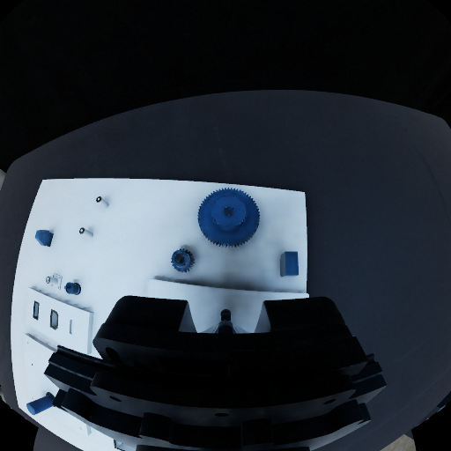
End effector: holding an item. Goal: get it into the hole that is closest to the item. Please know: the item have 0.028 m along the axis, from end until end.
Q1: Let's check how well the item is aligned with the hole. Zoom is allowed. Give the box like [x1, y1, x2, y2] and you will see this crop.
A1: [180, 290, 280, 390]
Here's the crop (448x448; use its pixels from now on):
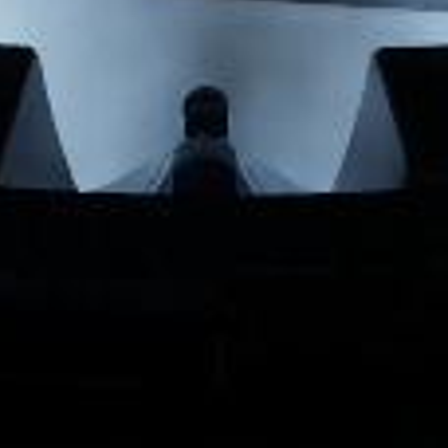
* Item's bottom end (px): (207, 111)
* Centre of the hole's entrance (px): (206, 108)
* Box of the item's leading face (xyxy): [186, 93, 228, 128]
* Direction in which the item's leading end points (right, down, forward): [0.02, -0.08, 1.00]

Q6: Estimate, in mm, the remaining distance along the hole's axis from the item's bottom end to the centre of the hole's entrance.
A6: Can't tell exactly from nearly end-on: roughly 0 to 18 mm. A look from the side would help.
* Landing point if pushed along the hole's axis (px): (207, 109)

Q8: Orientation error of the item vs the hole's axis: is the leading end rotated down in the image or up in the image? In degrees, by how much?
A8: Up, 23°
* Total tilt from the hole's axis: 23°
